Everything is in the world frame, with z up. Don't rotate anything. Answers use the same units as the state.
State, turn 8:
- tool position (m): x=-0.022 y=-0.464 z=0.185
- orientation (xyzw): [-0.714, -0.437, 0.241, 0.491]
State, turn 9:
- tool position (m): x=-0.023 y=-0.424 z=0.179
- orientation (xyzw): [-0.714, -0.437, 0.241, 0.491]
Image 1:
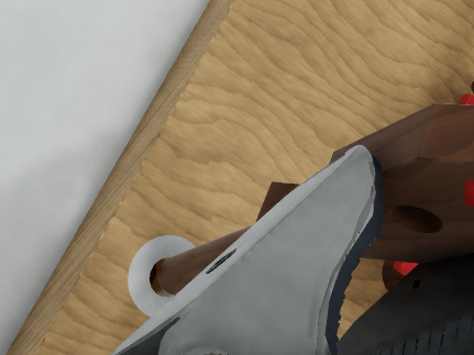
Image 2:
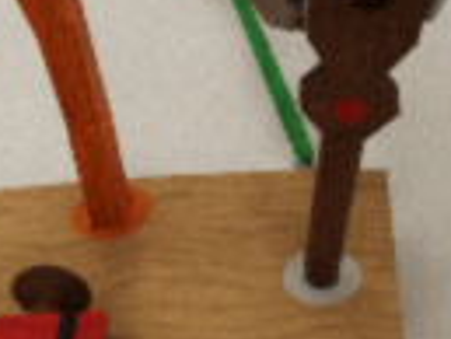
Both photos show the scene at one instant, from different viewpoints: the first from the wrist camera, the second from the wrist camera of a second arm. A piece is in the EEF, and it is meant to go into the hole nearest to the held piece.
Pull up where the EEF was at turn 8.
x=-0.022 y=-0.464 z=0.185
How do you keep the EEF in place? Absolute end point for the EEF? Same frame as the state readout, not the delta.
x=-0.023 y=-0.424 z=0.179
